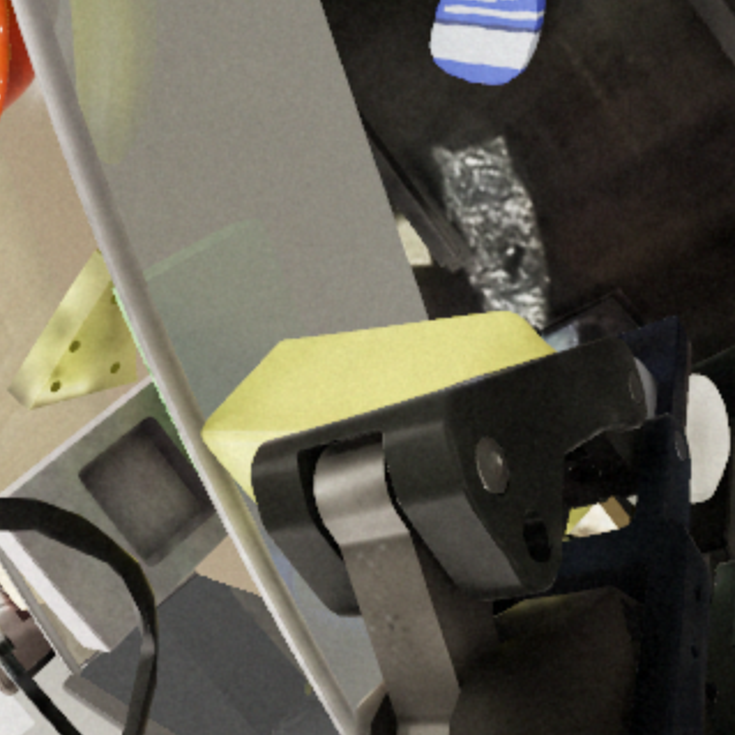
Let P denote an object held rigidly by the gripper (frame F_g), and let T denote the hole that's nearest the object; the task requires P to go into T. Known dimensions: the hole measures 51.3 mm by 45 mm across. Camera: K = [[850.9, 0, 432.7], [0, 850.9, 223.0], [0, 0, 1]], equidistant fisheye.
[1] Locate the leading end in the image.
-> (286, 442)
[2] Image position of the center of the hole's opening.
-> (151, 491)
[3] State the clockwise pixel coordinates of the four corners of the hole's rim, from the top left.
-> (75, 474), (151, 411), (222, 505), (152, 572)
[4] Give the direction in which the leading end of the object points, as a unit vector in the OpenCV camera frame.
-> [-0.74, 0.18, 0.65]
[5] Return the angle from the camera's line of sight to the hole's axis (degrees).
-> 25
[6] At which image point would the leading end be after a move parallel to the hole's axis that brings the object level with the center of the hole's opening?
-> (135, 481)
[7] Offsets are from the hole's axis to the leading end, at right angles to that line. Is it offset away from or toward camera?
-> Toward
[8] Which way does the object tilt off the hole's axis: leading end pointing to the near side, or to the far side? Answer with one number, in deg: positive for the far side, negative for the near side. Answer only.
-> -2
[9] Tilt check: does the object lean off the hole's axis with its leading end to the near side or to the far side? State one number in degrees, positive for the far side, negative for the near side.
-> -2
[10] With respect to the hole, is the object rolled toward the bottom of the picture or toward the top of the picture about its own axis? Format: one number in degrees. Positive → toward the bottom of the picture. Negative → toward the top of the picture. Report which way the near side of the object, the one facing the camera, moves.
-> 7
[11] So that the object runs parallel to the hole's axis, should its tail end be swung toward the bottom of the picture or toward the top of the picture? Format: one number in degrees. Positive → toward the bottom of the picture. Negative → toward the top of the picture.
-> -10
